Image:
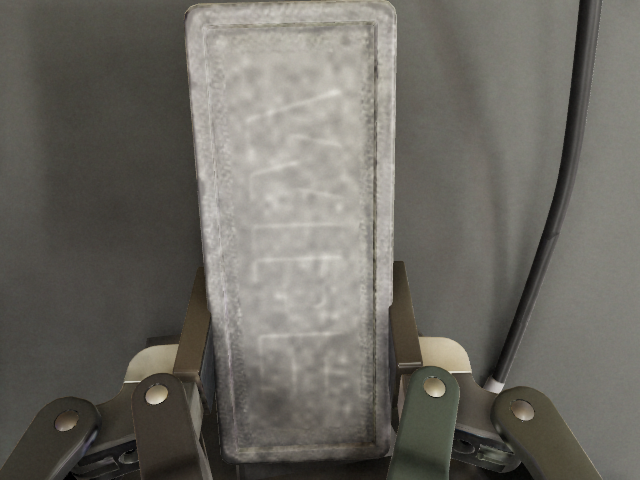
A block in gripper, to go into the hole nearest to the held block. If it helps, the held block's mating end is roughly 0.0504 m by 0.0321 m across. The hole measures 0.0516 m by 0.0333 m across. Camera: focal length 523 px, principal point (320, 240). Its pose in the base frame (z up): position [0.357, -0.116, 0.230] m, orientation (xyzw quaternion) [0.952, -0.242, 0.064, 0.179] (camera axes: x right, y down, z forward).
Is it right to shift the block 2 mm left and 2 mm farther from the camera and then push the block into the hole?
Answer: Not yet. That move goes the wrong way. Swing the block's back end 3° closer to the camera, pivoting on its leading end. Turn it 11° counterclockwise, as seen from its back end. Move the block 2 mm right and 2 mm farther from the camera. Then push it straight in.
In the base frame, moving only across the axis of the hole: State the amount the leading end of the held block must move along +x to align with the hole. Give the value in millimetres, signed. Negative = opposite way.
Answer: 2
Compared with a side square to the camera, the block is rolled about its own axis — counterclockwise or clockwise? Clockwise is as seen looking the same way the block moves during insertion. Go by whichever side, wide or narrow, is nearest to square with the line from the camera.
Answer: Clockwise
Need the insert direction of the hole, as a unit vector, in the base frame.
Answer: [-0.44, -0.90, 0.00]
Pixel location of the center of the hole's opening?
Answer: (313, 432)
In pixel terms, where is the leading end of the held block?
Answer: (306, 431)
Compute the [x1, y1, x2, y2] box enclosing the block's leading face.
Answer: [224, 402, 388, 467]
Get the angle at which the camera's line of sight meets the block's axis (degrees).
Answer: 55
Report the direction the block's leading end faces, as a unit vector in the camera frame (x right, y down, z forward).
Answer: [0.03, 0.96, 0.26]
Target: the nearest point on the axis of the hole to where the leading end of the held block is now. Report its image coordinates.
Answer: (313, 428)
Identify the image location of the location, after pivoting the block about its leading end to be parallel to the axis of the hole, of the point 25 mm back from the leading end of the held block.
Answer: (304, 364)
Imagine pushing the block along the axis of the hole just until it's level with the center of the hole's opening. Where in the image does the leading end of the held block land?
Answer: (306, 435)
